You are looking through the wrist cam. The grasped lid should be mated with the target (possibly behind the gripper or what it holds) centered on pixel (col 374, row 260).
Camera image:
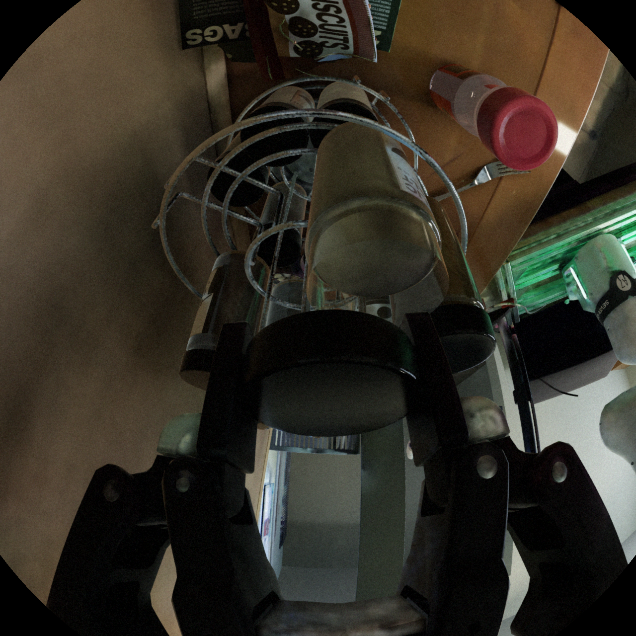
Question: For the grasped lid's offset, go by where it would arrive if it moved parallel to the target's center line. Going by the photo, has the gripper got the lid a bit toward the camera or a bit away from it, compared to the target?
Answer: A bit away from the camera, 7 mm.

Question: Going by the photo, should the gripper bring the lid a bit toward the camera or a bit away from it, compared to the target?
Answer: A bit toward the camera, 7 mm.

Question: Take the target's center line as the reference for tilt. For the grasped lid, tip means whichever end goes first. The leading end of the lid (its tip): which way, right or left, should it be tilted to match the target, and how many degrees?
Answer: Right, 3.9°

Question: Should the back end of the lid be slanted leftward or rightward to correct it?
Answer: It should be slanted leftward.

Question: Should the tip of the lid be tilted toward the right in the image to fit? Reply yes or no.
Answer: yes

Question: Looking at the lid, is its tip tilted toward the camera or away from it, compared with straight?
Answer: away

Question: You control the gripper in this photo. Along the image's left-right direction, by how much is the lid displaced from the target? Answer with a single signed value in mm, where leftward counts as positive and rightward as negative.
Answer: +14 mm

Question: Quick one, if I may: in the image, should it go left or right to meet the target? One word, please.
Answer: right
